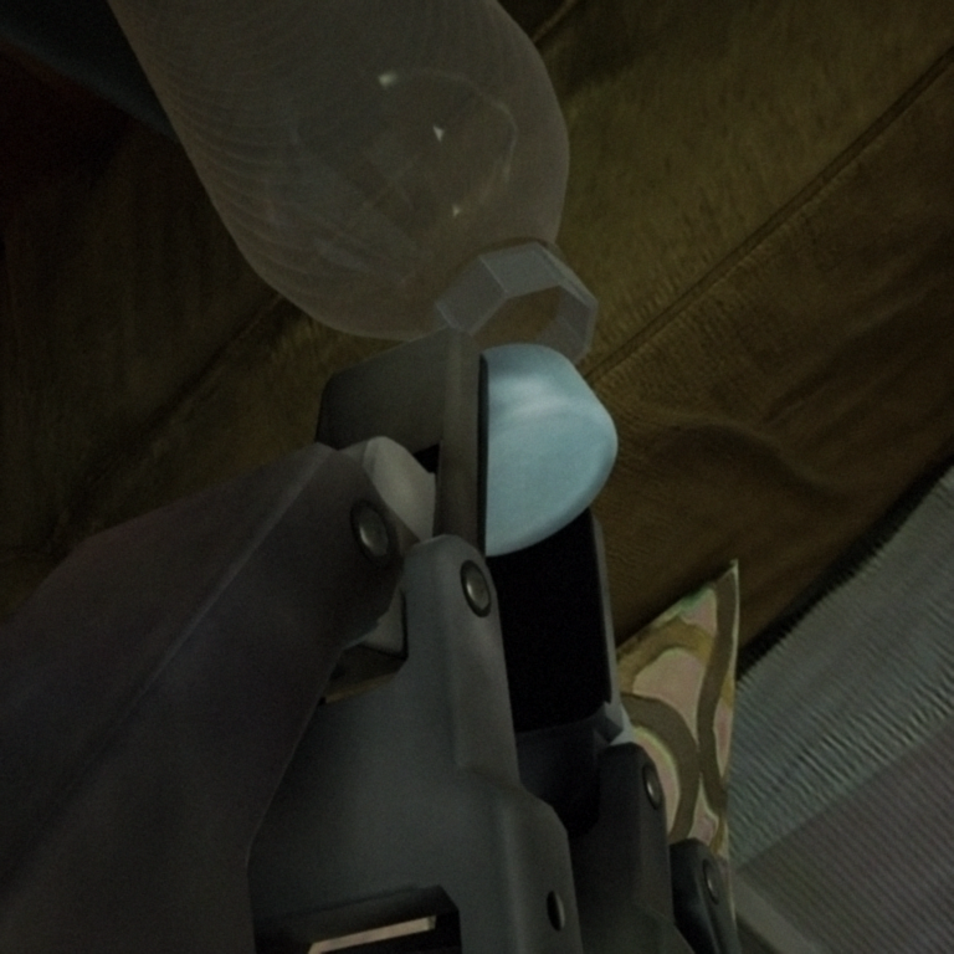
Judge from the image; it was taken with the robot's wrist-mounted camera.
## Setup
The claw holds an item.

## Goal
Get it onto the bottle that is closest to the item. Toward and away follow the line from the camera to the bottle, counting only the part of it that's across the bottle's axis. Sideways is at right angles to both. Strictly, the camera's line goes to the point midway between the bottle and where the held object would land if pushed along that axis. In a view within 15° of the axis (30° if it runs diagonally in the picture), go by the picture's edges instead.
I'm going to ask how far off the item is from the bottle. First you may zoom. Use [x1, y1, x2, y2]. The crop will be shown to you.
[270, 170, 740, 640]
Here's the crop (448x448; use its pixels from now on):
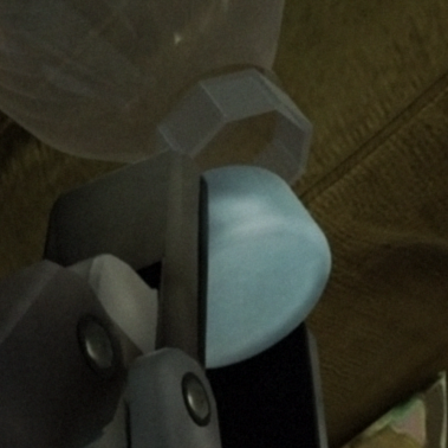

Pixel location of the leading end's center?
[206, 243]

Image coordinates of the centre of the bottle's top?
[246, 168]

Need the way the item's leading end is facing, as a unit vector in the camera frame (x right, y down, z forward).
[-0.41, -0.69, 0.60]

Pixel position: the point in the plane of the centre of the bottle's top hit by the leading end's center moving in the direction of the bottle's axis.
[181, 205]
